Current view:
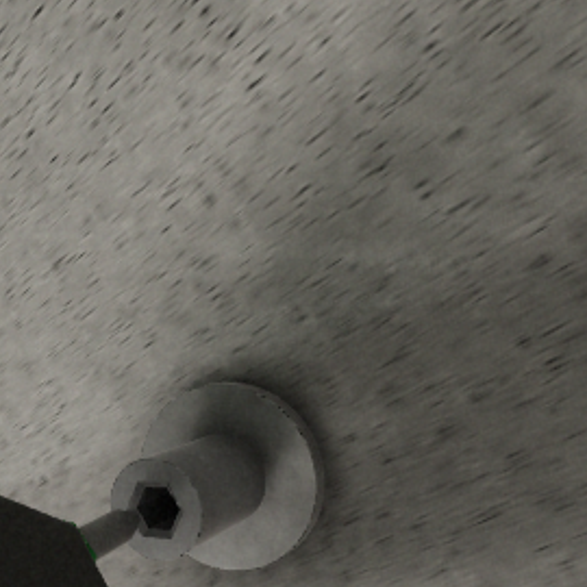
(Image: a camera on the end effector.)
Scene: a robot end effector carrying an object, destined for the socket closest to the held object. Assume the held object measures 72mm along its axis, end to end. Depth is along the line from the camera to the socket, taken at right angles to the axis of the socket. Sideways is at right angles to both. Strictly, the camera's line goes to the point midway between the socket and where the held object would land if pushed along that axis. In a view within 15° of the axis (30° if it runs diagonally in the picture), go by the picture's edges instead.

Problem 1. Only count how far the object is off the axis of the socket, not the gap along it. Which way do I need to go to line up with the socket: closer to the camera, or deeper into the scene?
Closer to the camera.
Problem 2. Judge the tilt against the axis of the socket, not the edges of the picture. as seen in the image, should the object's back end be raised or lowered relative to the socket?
it should be raised.
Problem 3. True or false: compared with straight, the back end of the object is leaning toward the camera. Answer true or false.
true
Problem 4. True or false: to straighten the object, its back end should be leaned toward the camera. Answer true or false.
false
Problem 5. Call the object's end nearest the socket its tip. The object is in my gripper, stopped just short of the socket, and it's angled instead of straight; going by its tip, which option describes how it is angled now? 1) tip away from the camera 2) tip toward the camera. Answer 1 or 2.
1
